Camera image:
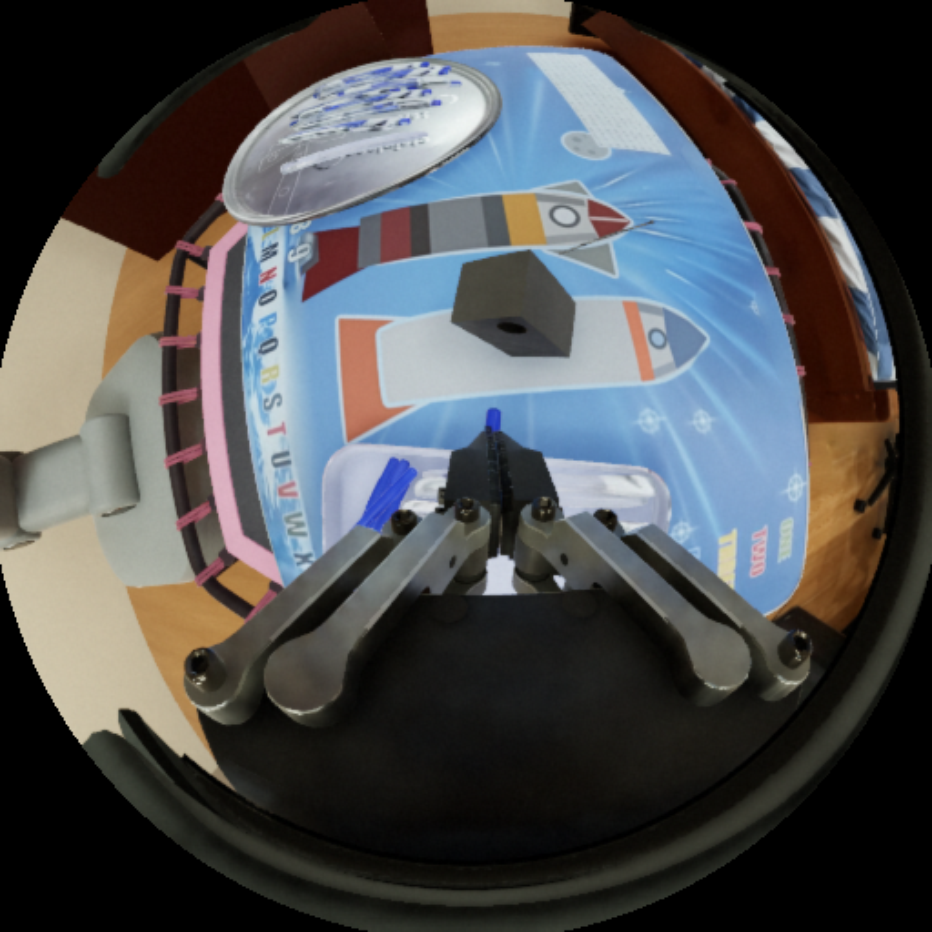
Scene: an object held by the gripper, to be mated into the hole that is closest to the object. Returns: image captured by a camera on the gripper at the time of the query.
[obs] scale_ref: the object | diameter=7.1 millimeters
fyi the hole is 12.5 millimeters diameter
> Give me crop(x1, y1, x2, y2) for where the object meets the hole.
crop(420, 280, 610, 470)
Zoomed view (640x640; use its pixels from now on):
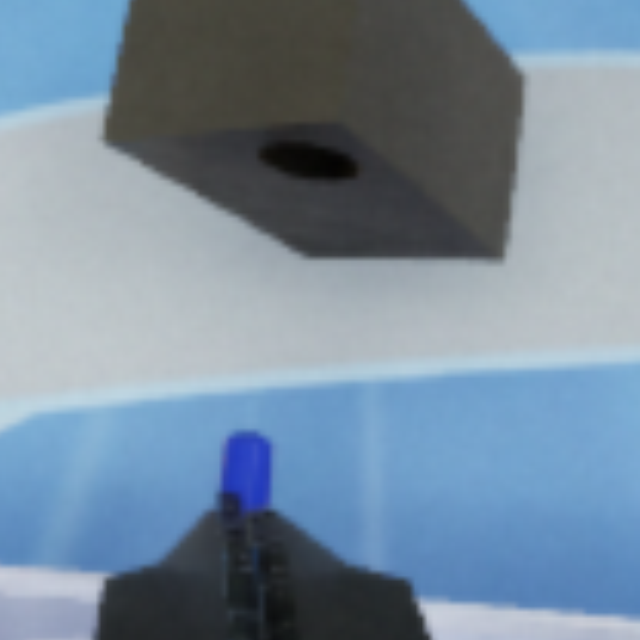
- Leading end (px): (249, 433)
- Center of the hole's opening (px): (309, 162)
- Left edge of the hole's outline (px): (258, 154)
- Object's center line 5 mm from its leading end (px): (246, 475)
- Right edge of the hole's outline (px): (361, 171)
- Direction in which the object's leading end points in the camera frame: [0.08, -0.99, -0.09]
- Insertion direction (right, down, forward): [0.17, -0.98, -0.09]
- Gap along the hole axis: 34.5 mm
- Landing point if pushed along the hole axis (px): (294, 164)
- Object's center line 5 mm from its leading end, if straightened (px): (242, 474)
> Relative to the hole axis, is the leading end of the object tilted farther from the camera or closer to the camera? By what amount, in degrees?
Hard to tell from this view: probably between 5° closer and 22° farther. A closer look or another angle would help.
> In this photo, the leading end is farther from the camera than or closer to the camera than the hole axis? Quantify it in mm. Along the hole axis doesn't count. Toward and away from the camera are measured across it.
Can't tell exactly from this view: somewhere between 5.0 mm closer and 5.0 mm farther. I'd look again from closer, or from another side.
